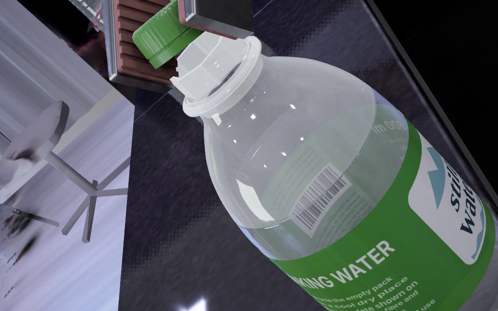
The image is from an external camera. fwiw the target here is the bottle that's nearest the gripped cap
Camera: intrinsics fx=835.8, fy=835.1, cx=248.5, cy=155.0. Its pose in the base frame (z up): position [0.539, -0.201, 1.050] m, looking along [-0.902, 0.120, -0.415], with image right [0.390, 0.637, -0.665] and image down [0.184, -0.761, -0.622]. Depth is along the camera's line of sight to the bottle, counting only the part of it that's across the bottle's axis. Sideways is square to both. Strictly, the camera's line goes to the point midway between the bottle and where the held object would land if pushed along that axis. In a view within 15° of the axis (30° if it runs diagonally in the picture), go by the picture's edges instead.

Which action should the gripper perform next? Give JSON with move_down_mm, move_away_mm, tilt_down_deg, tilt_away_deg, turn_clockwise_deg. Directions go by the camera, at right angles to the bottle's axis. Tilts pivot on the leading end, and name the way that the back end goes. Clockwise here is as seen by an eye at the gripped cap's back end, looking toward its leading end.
{"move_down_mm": 2.7, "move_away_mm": 5.7, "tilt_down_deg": 7, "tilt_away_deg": -14, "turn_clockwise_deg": 0}
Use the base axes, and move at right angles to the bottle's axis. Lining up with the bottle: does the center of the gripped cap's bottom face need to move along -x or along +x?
-x
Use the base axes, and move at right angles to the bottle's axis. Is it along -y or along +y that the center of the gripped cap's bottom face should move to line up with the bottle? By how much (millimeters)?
-y, 1.6 mm
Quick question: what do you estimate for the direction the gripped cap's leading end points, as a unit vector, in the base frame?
[0.21, -0.16, -0.96]
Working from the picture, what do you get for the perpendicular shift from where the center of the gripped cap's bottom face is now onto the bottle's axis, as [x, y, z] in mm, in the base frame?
[-6.1, -1.6, 0.0]
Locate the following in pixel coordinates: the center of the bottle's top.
(196, 52)
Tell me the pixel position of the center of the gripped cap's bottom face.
(194, 37)
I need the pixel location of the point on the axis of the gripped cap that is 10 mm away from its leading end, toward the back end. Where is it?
(172, 9)
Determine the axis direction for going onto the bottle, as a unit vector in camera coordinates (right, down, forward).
[0.66, 0.62, 0.41]
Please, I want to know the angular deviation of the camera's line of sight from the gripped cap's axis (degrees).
87.7°
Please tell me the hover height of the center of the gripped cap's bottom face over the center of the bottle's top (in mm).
5.3 mm
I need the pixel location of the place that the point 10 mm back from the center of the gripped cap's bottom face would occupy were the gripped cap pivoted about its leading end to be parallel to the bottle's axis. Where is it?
(170, 12)
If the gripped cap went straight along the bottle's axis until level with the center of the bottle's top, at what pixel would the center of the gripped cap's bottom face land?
(207, 49)
